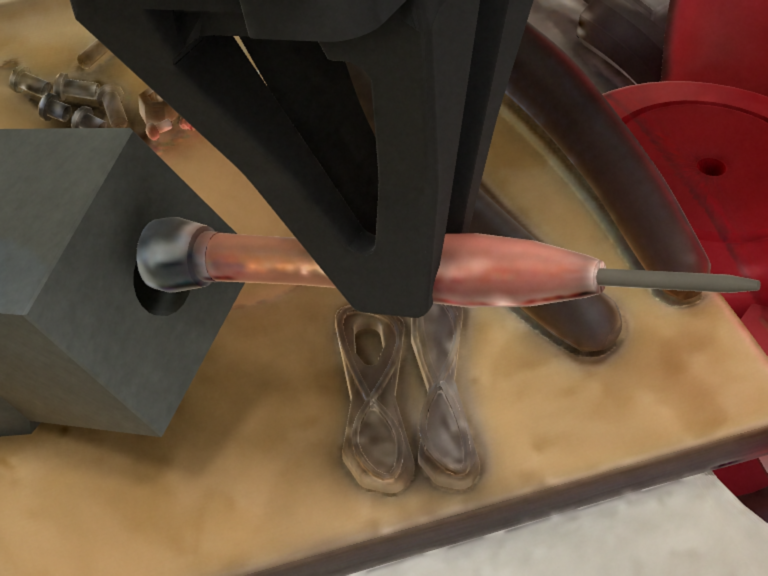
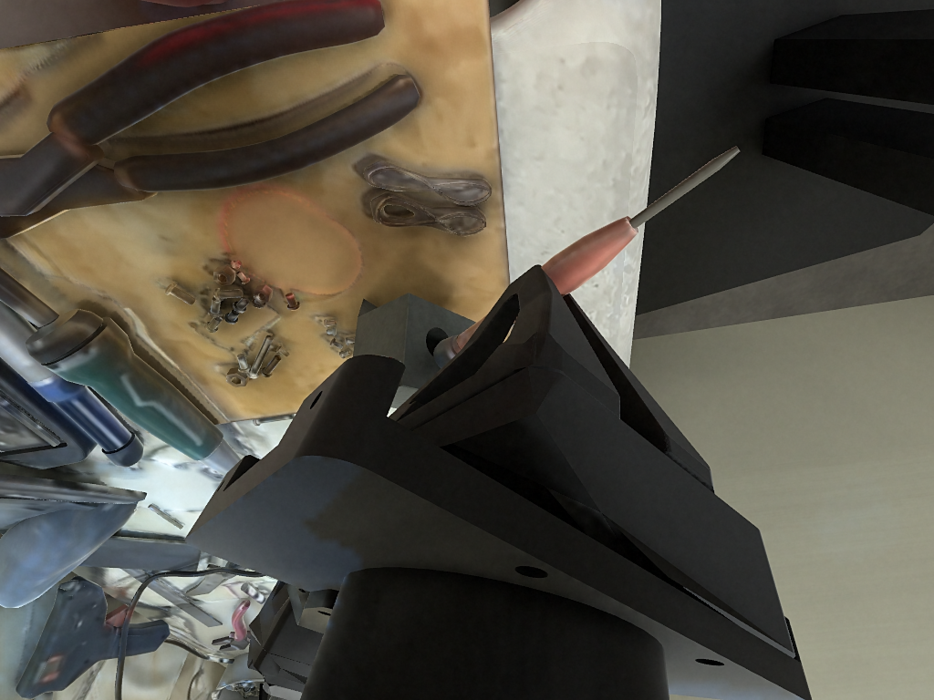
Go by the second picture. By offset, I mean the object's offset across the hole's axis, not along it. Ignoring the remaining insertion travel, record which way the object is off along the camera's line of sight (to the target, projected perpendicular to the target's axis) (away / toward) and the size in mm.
Toward, 3.6 mm
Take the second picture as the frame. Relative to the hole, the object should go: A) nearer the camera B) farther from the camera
B
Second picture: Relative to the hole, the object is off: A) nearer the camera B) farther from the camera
A
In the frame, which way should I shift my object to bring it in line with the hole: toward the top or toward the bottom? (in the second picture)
top
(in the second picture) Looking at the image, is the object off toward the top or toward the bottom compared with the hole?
It's off toward the bottom of the image.
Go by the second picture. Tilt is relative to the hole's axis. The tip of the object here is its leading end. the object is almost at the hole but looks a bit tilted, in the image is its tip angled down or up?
its tip is angled down.
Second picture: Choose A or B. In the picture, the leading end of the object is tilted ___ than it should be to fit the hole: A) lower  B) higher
A
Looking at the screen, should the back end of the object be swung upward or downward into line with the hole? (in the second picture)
downward
